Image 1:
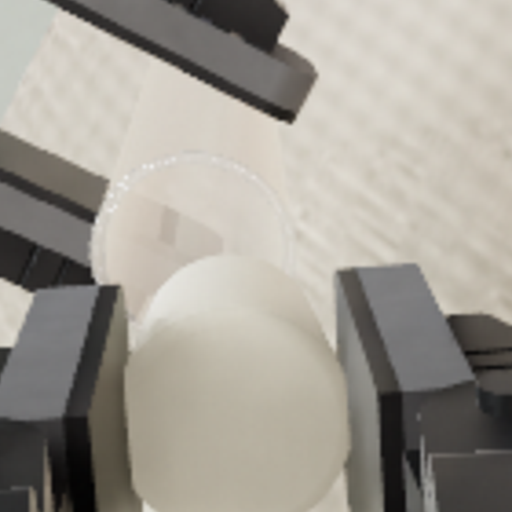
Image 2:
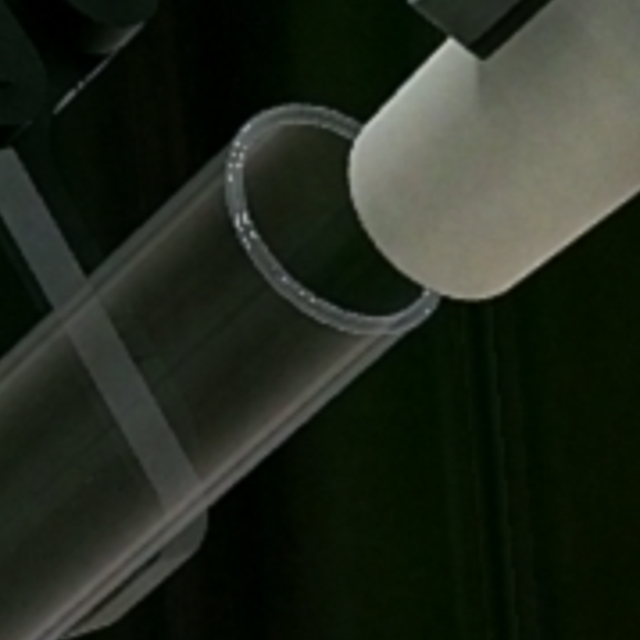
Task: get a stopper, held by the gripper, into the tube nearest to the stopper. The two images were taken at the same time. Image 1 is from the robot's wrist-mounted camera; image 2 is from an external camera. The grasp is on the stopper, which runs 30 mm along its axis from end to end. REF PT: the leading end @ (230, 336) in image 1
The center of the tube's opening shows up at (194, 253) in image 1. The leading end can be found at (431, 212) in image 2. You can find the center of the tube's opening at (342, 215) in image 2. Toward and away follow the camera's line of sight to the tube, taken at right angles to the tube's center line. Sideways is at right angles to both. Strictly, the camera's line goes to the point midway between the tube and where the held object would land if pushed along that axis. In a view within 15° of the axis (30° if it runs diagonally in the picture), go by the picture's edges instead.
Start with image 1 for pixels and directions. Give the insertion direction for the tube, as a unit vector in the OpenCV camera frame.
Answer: [-0.11, -0.23, 0.97]
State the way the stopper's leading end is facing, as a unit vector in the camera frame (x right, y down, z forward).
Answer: [-0.12, -0.21, 0.97]
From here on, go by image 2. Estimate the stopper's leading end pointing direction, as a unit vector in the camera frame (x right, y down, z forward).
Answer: [-0.57, 0.50, 0.66]
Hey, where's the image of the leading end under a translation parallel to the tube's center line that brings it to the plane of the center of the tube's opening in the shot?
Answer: (349, 286)
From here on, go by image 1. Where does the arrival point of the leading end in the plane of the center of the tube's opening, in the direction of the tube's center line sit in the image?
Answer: (231, 307)
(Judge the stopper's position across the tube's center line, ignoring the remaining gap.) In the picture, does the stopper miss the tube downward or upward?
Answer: It misses downward in the picture.
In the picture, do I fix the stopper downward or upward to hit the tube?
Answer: Fix it upward in the picture.
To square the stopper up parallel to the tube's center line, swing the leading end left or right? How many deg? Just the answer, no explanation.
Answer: Right, 1 degree
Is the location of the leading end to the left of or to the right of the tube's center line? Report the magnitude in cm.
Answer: Right, 0.3 cm
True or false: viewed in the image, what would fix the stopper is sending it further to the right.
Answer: False
